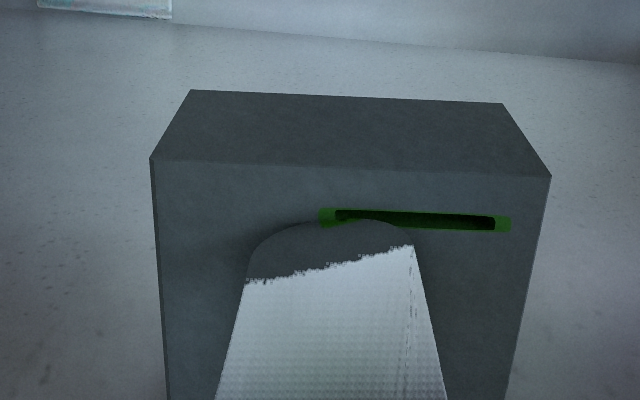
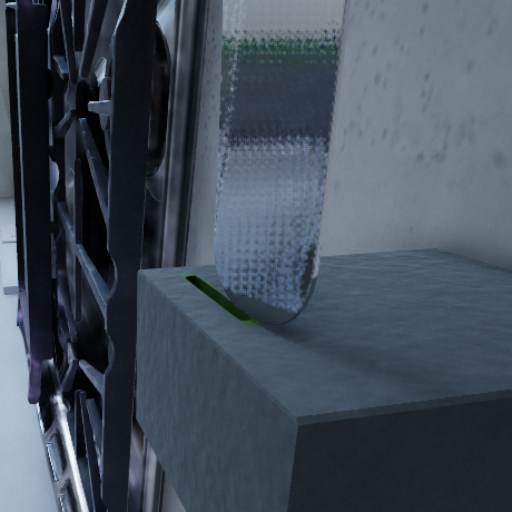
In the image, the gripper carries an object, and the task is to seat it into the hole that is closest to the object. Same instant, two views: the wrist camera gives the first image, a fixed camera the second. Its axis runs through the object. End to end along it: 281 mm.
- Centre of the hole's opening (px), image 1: (414, 220)
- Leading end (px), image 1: (332, 222)
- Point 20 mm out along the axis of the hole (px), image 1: (428, 278)
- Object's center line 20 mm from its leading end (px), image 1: (331, 278)
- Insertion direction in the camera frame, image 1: [0.02, -0.45, 0.90]
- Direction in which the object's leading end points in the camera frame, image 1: [0.02, -0.42, 0.91]
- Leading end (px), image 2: (254, 317)
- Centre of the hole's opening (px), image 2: (215, 295)
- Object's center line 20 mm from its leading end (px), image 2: (261, 207)
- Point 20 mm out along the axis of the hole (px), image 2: (221, 198)
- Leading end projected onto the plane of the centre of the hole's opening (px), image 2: (253, 320)
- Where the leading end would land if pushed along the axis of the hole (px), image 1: (332, 220)
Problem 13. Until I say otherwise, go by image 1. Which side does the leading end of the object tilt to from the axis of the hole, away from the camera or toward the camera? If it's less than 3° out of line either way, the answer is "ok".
ok
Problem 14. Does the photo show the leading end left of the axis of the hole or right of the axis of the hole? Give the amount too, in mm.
15.4 mm left
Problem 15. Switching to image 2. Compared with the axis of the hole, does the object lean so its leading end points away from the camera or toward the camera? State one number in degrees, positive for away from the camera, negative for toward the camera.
1.1
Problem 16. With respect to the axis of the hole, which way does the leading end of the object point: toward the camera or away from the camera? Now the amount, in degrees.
1.1° away
